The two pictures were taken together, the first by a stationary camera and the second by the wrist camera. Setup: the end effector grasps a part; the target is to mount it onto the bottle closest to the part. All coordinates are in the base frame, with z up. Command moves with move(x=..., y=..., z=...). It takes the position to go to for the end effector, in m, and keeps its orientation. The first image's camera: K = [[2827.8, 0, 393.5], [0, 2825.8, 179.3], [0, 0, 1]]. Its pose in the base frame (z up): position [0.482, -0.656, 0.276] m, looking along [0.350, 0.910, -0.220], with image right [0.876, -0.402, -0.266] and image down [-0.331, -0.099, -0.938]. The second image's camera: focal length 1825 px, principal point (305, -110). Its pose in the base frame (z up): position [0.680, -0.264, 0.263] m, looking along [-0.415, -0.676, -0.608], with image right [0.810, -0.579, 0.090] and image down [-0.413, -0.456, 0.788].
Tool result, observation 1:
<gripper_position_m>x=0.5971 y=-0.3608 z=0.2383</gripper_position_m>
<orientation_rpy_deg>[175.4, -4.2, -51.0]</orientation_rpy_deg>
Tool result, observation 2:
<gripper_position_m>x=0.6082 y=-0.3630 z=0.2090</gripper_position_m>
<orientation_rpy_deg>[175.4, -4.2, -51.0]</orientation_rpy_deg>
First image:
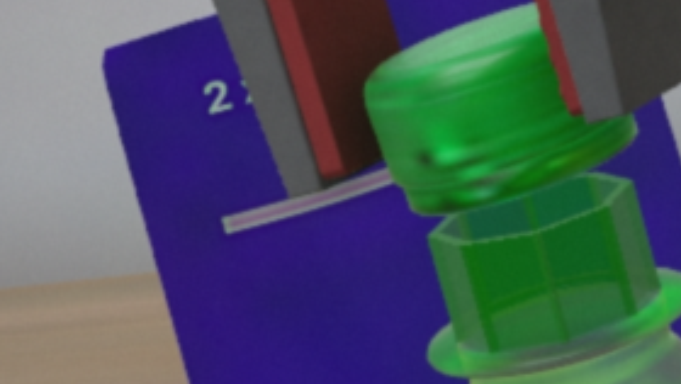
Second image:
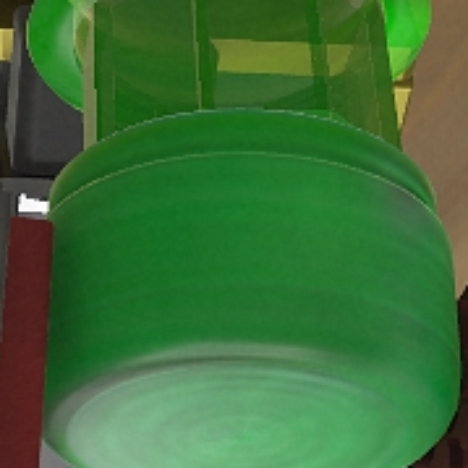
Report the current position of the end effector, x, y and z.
x=0.6082 y=-0.3630 z=0.2090

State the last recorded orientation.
[175.4, -4.2, -51.0]

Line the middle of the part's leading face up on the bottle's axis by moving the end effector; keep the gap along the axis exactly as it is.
move(x=0.6062, y=-0.3660, z=0.2090)

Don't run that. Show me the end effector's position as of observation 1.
x=0.5971 y=-0.3608 z=0.2383
